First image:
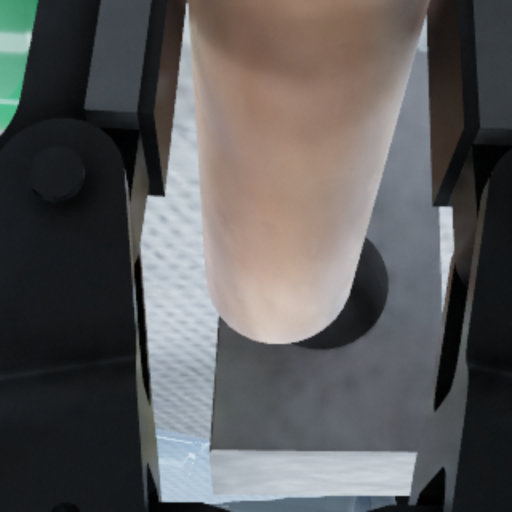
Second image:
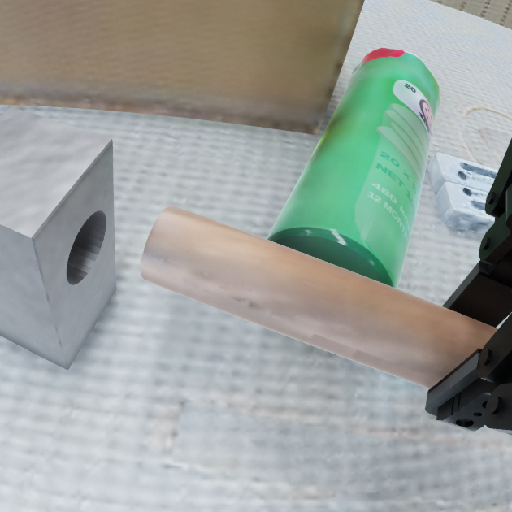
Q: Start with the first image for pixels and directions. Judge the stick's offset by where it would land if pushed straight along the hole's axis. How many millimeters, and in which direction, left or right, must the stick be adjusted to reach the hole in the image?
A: 9.1 mm, right
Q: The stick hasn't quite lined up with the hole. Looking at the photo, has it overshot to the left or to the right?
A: It has overshot to the left.
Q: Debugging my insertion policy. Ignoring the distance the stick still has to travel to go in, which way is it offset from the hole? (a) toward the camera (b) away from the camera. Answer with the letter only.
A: a
